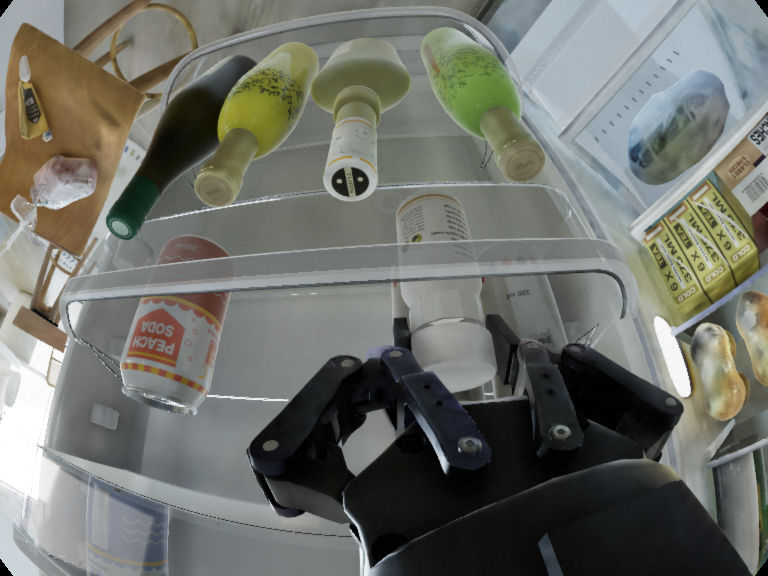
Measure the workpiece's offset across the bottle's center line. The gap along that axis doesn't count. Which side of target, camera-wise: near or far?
Far.

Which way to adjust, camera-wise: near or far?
Near.

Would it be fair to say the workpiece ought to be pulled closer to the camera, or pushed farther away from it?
pulled

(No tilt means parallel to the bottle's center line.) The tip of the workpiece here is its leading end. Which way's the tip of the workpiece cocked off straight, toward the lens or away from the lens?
Away

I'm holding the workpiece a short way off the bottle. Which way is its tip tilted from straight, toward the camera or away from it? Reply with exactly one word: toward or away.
away
